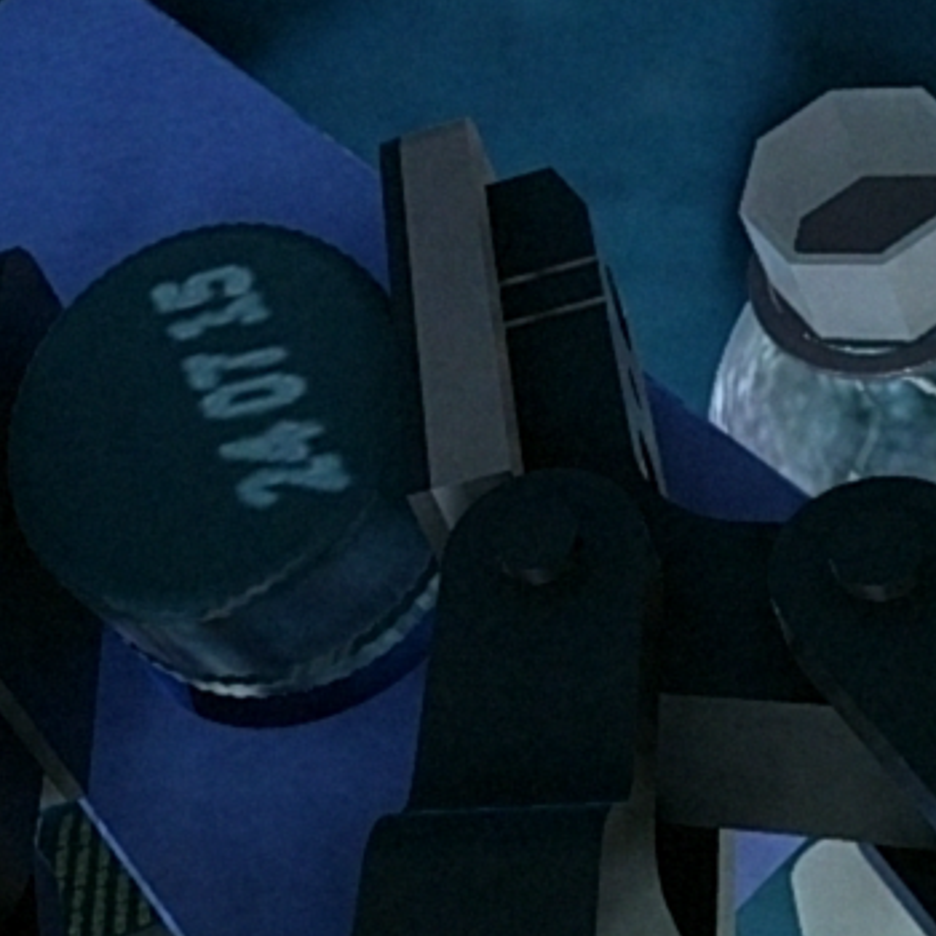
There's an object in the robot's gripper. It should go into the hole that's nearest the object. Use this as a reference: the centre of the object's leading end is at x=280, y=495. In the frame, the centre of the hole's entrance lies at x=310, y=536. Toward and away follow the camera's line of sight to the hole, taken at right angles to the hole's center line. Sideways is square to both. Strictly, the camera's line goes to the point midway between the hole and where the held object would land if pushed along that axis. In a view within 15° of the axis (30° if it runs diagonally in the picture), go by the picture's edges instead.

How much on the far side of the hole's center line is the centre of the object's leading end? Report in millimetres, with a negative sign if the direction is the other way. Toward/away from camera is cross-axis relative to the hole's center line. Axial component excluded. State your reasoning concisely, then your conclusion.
Leading end at x=280, y=495, hole at x=310, y=536
Gap along the axis ≈ 13.1 mm
Pushed straight in, it lands at x=351, y=580
Its miss has a component of 60.3 px toward the camera
Scale that way ≈ 9.53 px/mm
Offset = 60.3 / 9.53 = 6.3 mm
Answer: -6.3

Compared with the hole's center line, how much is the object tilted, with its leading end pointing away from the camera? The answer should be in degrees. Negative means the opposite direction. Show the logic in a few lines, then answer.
Leading end at x=280, y=495
10 mm back along its center line: x=237, y=446
If it were straight, that would be at x=221, y=423
The difference has a component of 25.1 px toward the camera
At about 9.9 px/mm, that's 25.1 / 9.9 = 2.5 mm
Its rear end leans asin(2.5 / 10) = 14° that way, so its leading end points away from the camera
Answer: 14
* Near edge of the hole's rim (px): x=420, y=668
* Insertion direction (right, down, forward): [0.43, 0.62, 0.66]
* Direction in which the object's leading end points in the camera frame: [0.30, 0.47, 0.83]
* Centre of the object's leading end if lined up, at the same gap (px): x=239, y=450
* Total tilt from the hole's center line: 15 degrees
